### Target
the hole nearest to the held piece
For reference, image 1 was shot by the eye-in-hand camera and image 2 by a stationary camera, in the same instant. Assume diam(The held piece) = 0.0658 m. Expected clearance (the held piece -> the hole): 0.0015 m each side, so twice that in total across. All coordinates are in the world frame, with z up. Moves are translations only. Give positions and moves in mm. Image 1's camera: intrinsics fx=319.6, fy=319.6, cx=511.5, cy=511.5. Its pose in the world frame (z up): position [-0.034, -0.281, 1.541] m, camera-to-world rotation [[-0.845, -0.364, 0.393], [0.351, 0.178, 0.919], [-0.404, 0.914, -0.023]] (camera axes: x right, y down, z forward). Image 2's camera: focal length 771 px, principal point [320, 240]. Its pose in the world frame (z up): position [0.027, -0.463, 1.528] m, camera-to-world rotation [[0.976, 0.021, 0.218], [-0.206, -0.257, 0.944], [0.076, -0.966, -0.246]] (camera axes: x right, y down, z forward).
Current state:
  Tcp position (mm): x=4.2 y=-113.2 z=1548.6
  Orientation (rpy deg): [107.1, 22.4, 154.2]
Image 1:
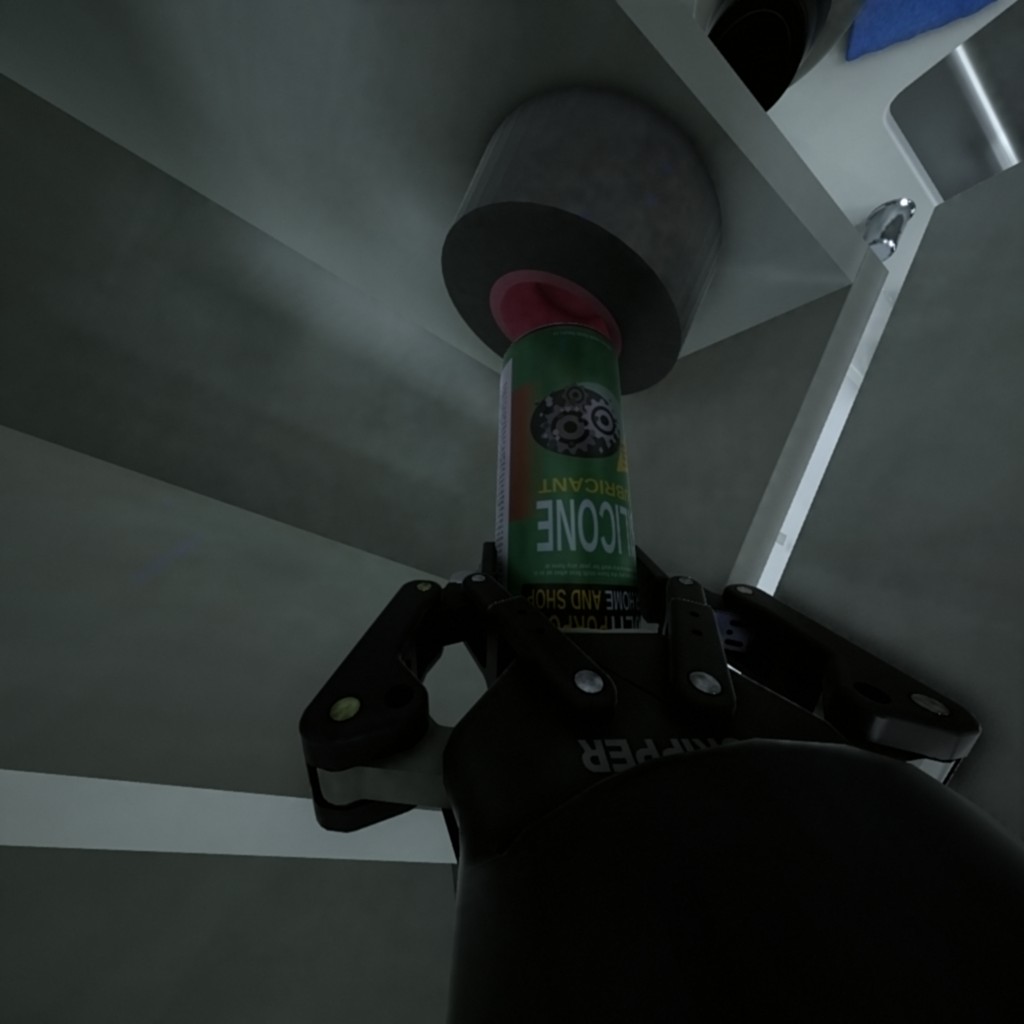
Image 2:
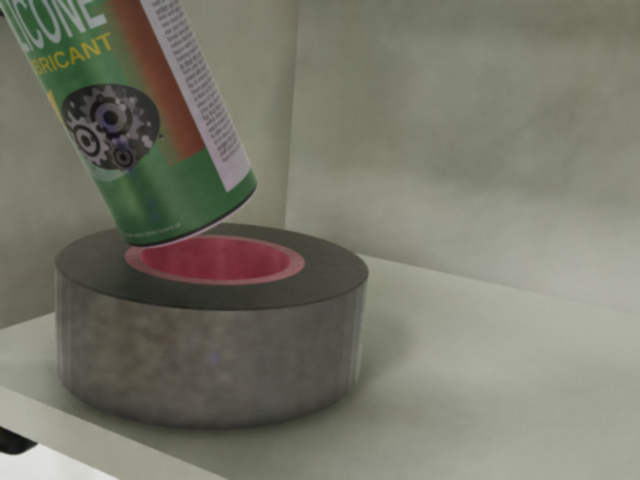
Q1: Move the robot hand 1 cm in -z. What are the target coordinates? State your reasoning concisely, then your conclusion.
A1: Now at x=4.2 y=-113.2 z=1548.6
Move by x=0.0 y=0.0 z=-10.0
x: 4.2 + 0.0 = 4.2
y: -113.2 + 0.0 = -113.2
z: 1548.6 - 10.0 = 1538.6
Final answer: x=4.2 y=-113.2 z=1538.6
